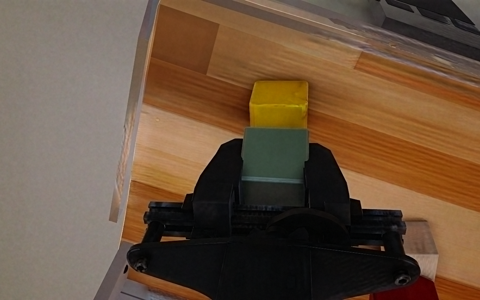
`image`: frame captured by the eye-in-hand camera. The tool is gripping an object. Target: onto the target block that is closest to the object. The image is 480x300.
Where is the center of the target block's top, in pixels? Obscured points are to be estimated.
(278, 130)

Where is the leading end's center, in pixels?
(276, 146)

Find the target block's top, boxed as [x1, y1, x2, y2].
[249, 104, 306, 155]

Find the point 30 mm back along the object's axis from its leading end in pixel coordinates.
(272, 199)

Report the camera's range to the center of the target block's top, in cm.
22.3 cm

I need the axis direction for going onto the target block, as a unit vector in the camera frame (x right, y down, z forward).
[0.14, -0.55, 0.82]

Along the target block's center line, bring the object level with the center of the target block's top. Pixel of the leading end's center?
(278, 130)

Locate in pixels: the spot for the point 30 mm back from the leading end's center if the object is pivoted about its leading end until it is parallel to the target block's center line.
(271, 184)

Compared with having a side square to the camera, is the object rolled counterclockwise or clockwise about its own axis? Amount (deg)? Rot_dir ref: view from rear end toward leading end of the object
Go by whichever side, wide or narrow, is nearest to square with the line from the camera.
Counterclockwise, 3°

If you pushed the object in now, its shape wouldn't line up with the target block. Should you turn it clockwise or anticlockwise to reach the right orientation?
Turn it anticlockwise.

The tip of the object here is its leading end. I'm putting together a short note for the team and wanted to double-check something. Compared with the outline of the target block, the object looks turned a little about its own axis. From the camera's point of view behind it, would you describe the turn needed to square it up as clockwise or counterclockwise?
Counterclockwise

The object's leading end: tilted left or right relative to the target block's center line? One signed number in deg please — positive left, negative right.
2

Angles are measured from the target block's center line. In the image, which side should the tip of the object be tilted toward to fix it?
Right

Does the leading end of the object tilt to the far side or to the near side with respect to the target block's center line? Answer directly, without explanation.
Near side

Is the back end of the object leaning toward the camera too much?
No

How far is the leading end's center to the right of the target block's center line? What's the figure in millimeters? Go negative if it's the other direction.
0.2
